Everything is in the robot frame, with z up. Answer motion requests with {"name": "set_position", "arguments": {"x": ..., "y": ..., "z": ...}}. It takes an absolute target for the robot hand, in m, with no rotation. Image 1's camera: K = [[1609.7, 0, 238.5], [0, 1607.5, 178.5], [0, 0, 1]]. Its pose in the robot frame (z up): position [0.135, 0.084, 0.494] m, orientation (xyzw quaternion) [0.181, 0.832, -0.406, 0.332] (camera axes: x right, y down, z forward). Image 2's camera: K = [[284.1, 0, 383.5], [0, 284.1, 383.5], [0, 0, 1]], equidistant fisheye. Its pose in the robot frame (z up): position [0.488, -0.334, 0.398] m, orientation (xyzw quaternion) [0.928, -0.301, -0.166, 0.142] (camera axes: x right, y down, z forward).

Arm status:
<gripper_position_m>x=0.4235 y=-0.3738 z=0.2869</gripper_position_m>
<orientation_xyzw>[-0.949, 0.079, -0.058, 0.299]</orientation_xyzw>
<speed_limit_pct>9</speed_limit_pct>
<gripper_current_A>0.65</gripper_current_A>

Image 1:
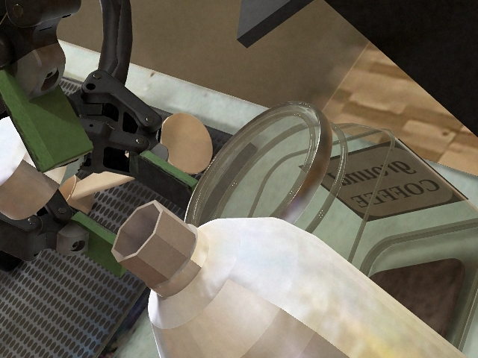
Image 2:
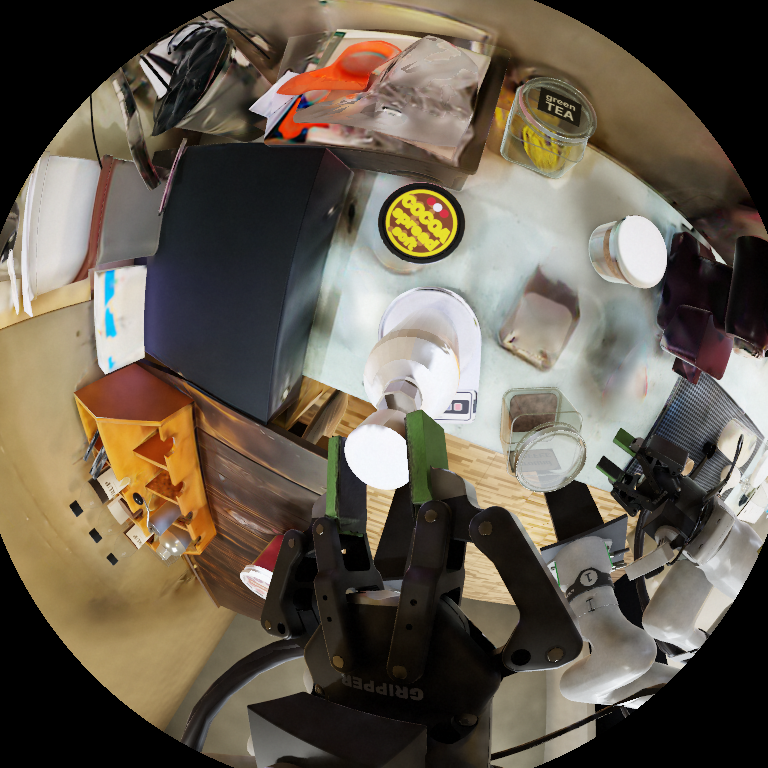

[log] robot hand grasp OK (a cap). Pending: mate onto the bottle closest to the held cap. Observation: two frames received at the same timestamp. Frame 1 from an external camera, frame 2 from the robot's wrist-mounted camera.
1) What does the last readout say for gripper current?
0.65 A
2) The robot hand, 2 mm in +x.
{"name": "set_position", "arguments": {"x": 0.4255, "y": -0.3738, "z": 0.2869}}
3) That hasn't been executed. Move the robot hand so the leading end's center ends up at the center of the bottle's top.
{"name": "set_position", "arguments": {"x": 0.4157, "y": -0.3745, "z": 0.2441}}
